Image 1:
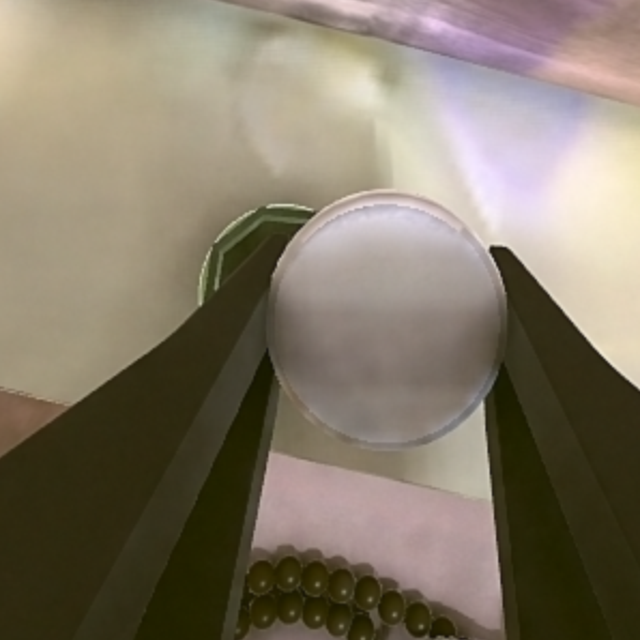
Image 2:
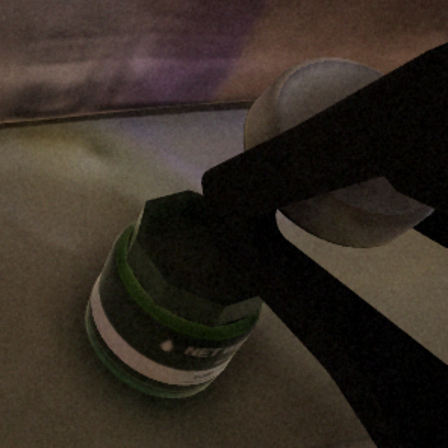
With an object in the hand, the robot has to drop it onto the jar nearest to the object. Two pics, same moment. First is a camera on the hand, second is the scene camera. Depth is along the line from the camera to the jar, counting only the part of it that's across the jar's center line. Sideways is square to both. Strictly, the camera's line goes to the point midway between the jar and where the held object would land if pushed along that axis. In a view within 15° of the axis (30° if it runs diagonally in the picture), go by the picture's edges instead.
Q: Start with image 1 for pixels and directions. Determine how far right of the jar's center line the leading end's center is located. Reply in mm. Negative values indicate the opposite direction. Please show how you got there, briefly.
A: Leading end at [386, 305], jar at [281, 283]
Gap along the axis ≈ 21.0 mm
Pushed straight on, it lands at [370, 311]
Its miss has a component of 89.0 px right
Scale that way ≈ 5.95 px/mm
Offset = 89.0 / 5.95 = 15.0 mm
So: +15.0
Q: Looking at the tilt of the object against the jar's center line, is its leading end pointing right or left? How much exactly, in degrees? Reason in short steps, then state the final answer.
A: Leading end at [386, 305]
10 mm back along its center line: [386, 320]
If it were straight, that would be at [396, 302]
The difference has a component of 9.4 px left
At about 7.82 px/mm, that's 9.4 / 7.82 = 1.2 mm
Its top leans asin(1.2 / 10) = 7° that way, so its leading end points right
So: Right, 7°
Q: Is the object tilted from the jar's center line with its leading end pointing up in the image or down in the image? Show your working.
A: Leading end at [386, 305]
10 mm back along its center line: [386, 320]
If it were straight, that would be at [396, 302]
The difference has a component of 18.1 px down in the image
At about 8.42 px/mm, that's 18.1 / 8.42 = 2.1 mm
Its top leans asin(2.1 / 10) = 12° that way, so its leading end points up in the image
So: Up
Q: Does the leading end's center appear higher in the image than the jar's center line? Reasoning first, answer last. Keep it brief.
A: Leading end at [386, 305], jar at [281, 283]
Gap along the axis ≈ 21.0 mm
Pushed straight on, it lands at [370, 311]
Its miss has a component of 27.1 px down in the image
Scale that way ≈ 6.3 px/mm
Offset = 27.1 / 6.3 = 4.3 mm
So: No
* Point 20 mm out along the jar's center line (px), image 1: [280, 272]
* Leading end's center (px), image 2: [330, 161]
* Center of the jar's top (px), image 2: [206, 244]
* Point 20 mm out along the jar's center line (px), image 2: [249, 169]
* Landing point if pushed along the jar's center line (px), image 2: [280, 239]
